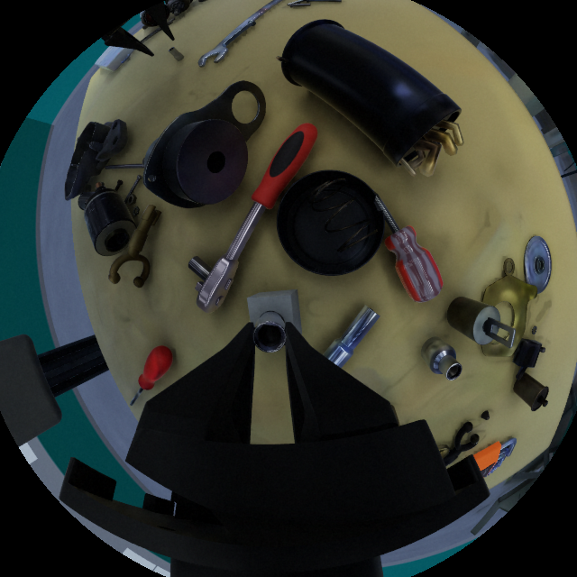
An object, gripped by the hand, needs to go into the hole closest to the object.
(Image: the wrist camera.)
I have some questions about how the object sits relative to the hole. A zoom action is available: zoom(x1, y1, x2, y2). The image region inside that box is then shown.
zoom(230, 270, 330, 370)
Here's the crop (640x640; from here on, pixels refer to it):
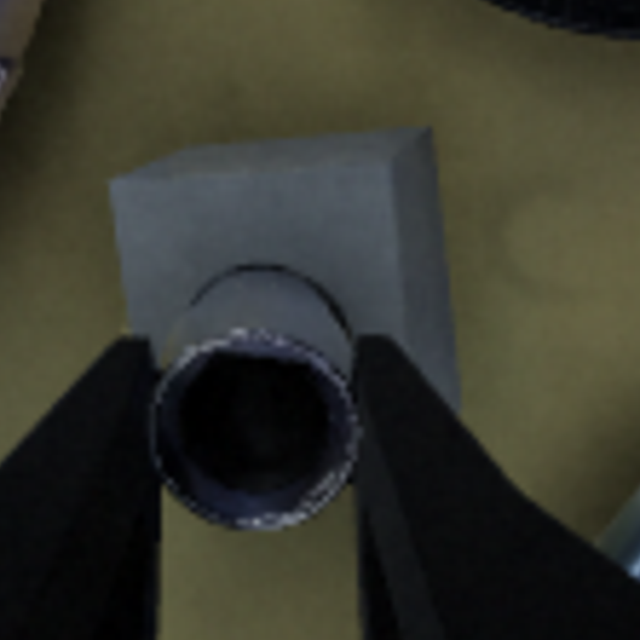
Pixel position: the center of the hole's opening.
[266, 352]
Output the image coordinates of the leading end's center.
[262, 340]
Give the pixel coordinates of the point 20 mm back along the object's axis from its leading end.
[254, 413]
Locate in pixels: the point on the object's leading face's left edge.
[188, 340]
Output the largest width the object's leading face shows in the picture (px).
148 px
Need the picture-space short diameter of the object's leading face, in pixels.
139 px
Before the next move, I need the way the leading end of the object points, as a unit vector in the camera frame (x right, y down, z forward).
[-0.05, -0.15, 0.99]
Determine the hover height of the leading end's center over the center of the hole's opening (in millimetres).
2.9 mm
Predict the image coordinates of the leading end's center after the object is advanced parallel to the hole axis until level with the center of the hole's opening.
[270, 331]
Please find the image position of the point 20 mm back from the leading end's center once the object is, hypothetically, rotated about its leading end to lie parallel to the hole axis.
[193, 406]
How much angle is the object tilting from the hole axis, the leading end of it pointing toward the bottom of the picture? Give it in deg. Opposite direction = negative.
-1
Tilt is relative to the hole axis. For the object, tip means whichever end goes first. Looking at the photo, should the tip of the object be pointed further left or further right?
It should be pointed further right.
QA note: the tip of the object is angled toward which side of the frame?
Left
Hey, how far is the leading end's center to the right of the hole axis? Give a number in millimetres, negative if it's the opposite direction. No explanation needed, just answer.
0.5
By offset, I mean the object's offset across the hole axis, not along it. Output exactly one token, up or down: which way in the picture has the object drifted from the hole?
up
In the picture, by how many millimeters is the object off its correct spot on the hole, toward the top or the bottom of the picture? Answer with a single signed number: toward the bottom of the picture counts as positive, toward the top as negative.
-2.1 mm
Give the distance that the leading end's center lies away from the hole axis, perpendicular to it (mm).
2.2 mm
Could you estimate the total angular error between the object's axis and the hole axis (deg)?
15°
